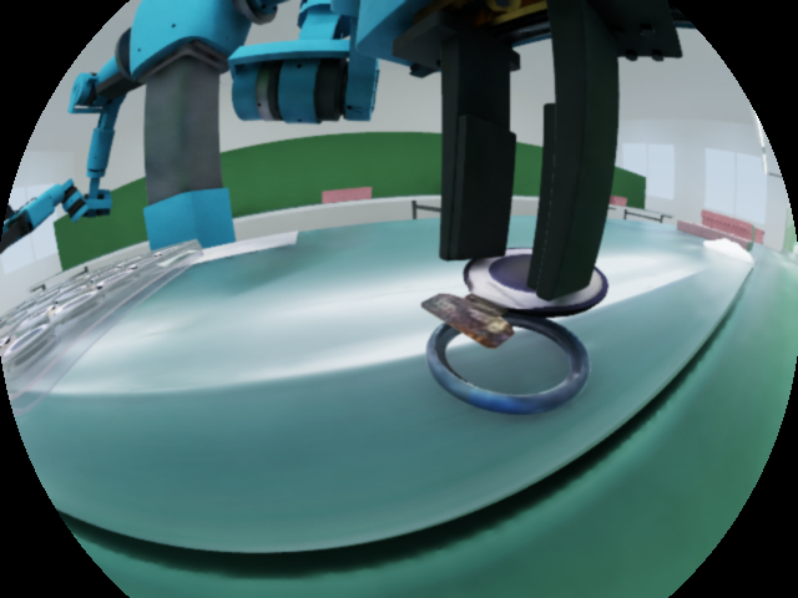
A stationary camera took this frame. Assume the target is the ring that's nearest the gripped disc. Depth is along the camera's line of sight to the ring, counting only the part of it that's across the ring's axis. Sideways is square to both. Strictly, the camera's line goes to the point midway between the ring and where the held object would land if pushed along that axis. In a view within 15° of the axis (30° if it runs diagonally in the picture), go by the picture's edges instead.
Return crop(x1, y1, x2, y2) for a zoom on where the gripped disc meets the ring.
crop(360, 140, 660, 440)
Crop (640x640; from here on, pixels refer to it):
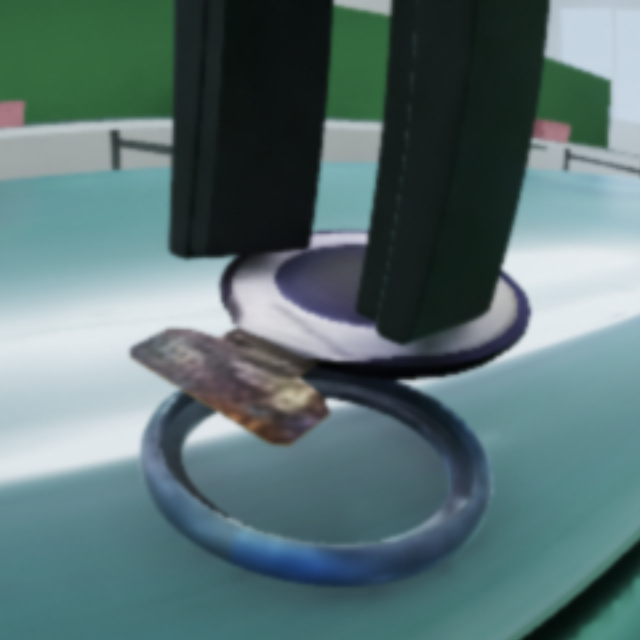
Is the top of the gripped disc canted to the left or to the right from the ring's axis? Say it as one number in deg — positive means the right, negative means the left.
-2
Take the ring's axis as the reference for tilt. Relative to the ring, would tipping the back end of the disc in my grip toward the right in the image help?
Yes
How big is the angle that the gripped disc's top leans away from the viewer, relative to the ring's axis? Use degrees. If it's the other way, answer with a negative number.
-7
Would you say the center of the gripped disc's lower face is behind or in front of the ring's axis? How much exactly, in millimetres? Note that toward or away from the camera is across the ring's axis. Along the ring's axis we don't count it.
Behind, 4.0 mm
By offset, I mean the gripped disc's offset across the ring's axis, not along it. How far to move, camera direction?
4.0 mm toward the camera.
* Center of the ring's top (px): (321, 434)
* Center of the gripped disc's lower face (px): (347, 315)
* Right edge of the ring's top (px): (494, 457)
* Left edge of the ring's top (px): (151, 407)
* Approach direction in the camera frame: [0.05, 0.92, 0.38]
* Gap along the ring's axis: 15.8 mm
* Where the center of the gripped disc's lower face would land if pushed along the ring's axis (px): (333, 421)
